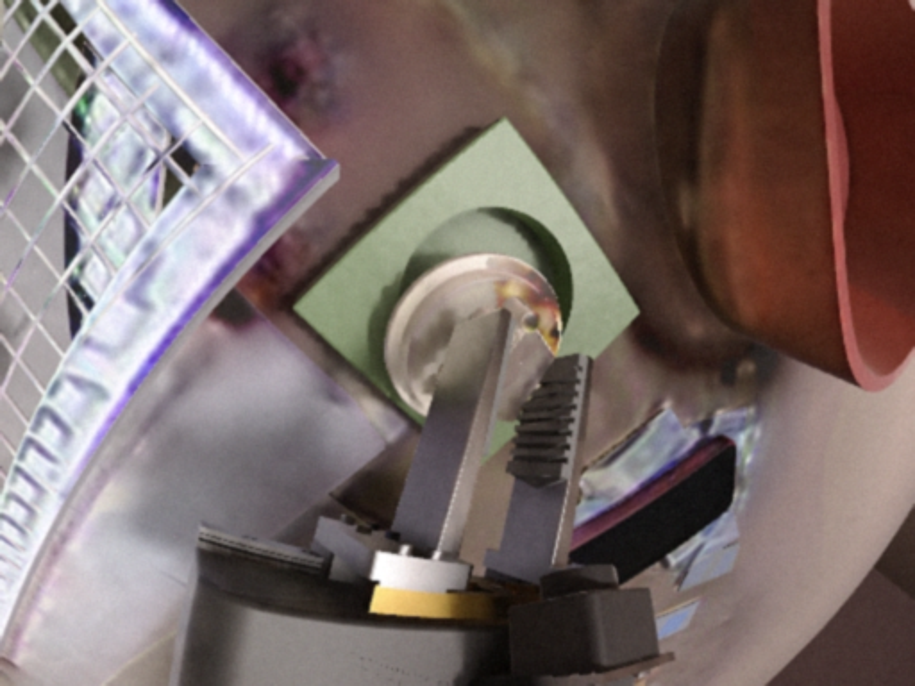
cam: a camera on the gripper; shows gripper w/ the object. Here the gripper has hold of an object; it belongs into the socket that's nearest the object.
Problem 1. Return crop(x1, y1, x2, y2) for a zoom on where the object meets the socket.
crop(280, 130, 700, 550)
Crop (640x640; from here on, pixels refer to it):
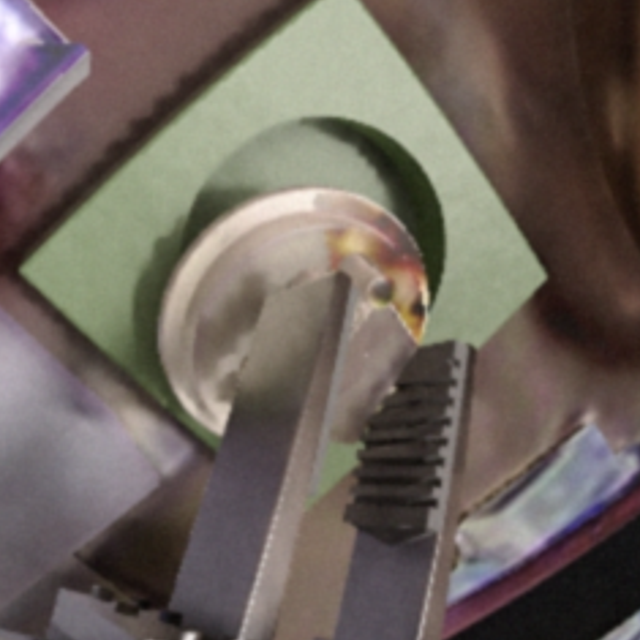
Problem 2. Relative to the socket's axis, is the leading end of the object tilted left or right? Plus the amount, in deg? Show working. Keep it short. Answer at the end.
Leading end at (297, 321)
20 mm back along its center line: (328, 360)
If it were straight, that would be at (325, 349)
The difference has a component of 4.1 px right
At about 4.41 px/mm, that's 4.1 / 4.41 = 0.9 mm
Its back end leans asin(0.9 / 20) = 3° that way, so its leading end points left
Final answer: left, 3 degrees
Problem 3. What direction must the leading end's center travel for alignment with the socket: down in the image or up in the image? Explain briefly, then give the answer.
Leading end at (297, 321), socket at (322, 259)
Gap along the axis ≈ 7.0 mm
Pushed straight in, it lands at (288, 313)
Its miss has a component of 51.4 px down in the image
Scale that way ≈ 3.89 px/mm
Offset = 51.4 / 3.89 = 13.2 mm
Final answer: up
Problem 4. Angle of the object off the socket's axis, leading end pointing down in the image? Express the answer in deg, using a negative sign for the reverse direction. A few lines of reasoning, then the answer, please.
Leading end at (297, 321)
20 mm back along its center line: (328, 360)
If it were straight, that would be at (325, 349)
The difference has a component of 11.7 px down in the image
At about 4.37 px/mm, that's 11.7 / 4.37 = 2.7 mm
Its back end leans asin(2.7 / 20) = 8° that way, so its leading end points up in the image
Final answer: -8
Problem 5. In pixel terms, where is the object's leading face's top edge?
(305, 184)
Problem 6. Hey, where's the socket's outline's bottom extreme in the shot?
(318, 390)
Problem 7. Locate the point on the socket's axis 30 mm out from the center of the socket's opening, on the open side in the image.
(370, 290)
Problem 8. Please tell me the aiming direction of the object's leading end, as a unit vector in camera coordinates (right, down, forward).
[-0.31, -0.42, 0.85]
